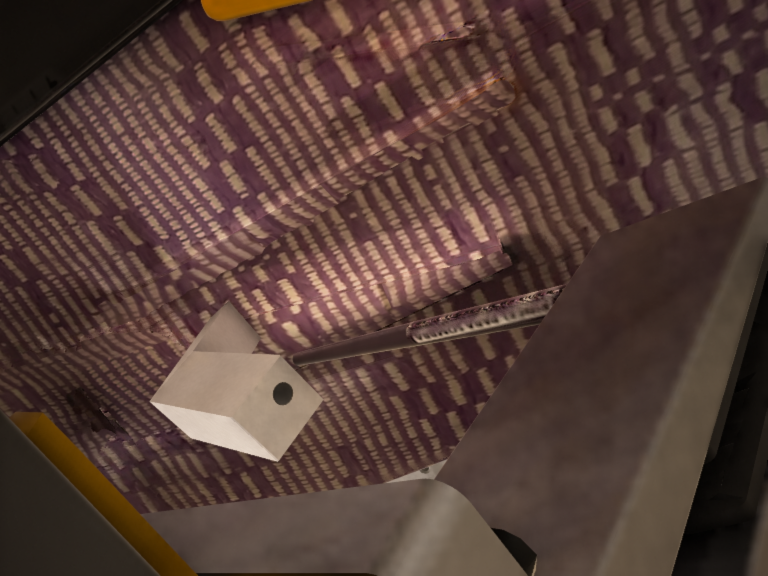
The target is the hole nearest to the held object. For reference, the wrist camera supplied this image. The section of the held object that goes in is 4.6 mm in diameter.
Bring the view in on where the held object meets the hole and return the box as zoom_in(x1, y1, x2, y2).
zoom_in(260, 310, 390, 440)
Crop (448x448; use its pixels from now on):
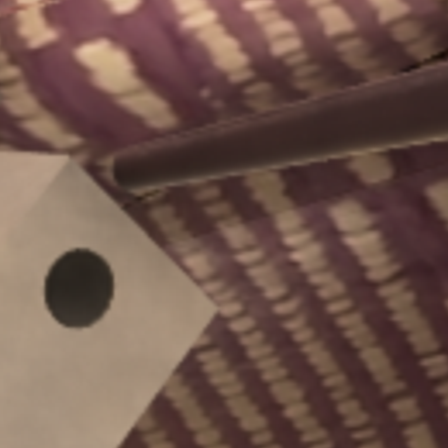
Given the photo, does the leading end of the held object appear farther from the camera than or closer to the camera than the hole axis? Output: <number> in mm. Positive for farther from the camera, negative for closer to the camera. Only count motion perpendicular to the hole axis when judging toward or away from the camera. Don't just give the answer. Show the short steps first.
Leading end at (123, 171), hole at (79, 288)
Gap along the axis ≈ 1.1 mm
Pushed straight in, it lands at (116, 170)
Its miss has a component of 25.0 px farther from the camera
Scale that way ≈ 11.47 px/mm
Offset = 25.0 / 11.47 = 2.2 mm
Final answer: +2.2
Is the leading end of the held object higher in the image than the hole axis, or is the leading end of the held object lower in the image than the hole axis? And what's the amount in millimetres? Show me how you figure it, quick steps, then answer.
Leading end at (123, 171), hole at (79, 288)
Gap along the axis ≈ 1.1 mm
Pushed straight in, it lands at (116, 170)
Its miss has a component of 120.6 px up in the image
Scale that way ≈ 13.22 px/mm
Offset = 120.6 / 13.22 = 9.1 mm
Final answer: 9.1 mm higher
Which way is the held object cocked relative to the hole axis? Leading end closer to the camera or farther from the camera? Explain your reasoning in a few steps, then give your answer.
Leading end at (123, 171)
30 mm back along its center line: (336, 124)
If it were straight, that would be at (347, 182)
The difference has a component of 13.9 px closer to the camera
At about 12.22 px/mm, that's 13.9 / 12.22 = 1.1 mm
Its tail end leans asin(1.1 / 30) = 2° that way, so its leading end points farther from the camera
Final answer: farther
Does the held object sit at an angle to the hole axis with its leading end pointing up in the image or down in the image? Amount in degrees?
7 degrees down
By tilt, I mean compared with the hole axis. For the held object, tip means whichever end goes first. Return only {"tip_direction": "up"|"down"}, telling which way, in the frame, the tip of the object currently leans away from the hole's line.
{"tip_direction": "down"}
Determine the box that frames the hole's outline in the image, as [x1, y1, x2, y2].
[47, 252, 110, 325]
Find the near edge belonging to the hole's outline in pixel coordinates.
(46, 286)
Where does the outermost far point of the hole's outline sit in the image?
(111, 290)
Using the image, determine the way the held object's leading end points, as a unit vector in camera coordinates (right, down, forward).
[-0.57, 0.18, 0.80]
